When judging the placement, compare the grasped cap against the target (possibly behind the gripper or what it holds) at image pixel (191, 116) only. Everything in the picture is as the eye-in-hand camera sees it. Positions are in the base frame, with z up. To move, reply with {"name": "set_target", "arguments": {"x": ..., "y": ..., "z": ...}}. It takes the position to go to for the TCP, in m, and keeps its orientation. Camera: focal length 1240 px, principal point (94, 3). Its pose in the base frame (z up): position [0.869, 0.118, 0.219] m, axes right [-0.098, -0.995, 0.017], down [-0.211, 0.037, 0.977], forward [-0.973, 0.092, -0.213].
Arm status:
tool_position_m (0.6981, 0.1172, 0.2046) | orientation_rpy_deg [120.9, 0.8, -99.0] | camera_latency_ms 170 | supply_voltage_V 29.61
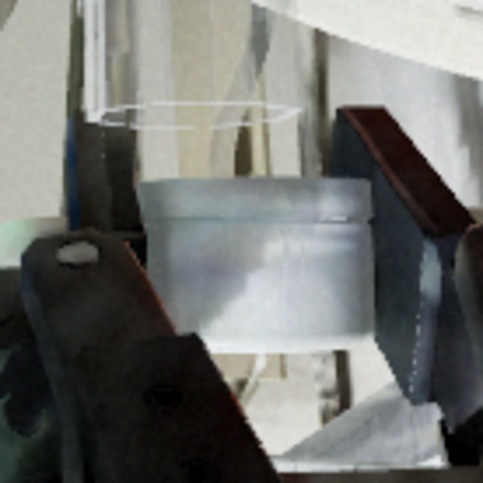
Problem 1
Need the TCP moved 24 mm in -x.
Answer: {"name": "set_target", "arguments": {"x": 0.6741, "y": 0.1172, "z": 0.2046}}
